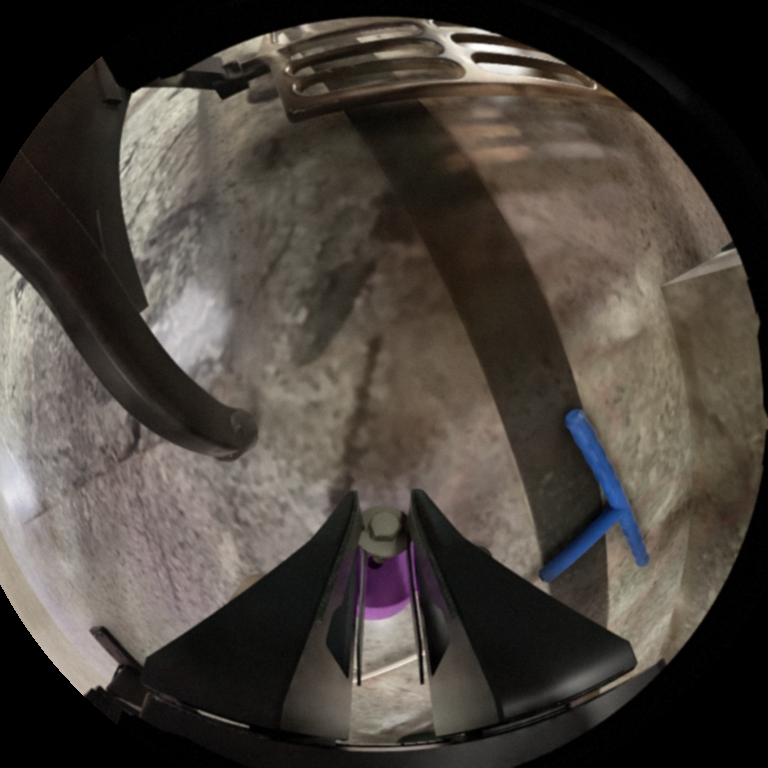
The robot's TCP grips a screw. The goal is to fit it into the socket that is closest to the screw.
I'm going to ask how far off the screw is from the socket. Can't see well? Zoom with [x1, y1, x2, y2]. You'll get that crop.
[320, 490, 420, 590]
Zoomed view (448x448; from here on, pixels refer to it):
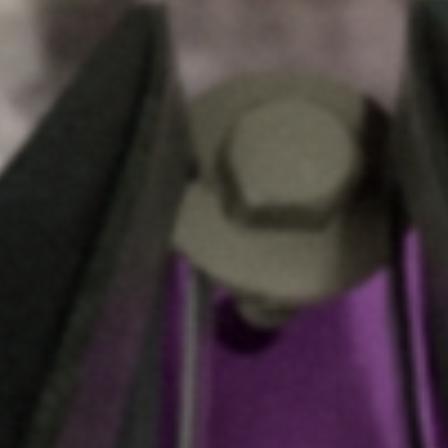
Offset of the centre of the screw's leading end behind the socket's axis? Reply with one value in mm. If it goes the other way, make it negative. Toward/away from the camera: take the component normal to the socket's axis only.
-1.8
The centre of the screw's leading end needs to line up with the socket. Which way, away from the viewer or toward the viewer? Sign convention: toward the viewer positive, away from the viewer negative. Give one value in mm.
-1.8
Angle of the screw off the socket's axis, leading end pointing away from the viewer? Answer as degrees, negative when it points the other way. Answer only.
-1
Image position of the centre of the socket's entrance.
(246, 322)
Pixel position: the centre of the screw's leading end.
(267, 300)
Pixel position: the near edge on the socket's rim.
(241, 354)
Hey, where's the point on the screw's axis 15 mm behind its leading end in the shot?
(279, 224)
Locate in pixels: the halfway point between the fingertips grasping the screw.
(283, 72)
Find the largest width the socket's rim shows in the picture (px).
74
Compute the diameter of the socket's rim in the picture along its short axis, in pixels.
64
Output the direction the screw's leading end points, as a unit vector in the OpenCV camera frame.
[-0.07, 0.84, 0.54]
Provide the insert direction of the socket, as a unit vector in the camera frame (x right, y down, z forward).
[-0.07, 0.83, 0.56]
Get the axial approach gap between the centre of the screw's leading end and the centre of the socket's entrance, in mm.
10.3
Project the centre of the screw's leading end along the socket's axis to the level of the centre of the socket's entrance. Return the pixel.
(261, 341)
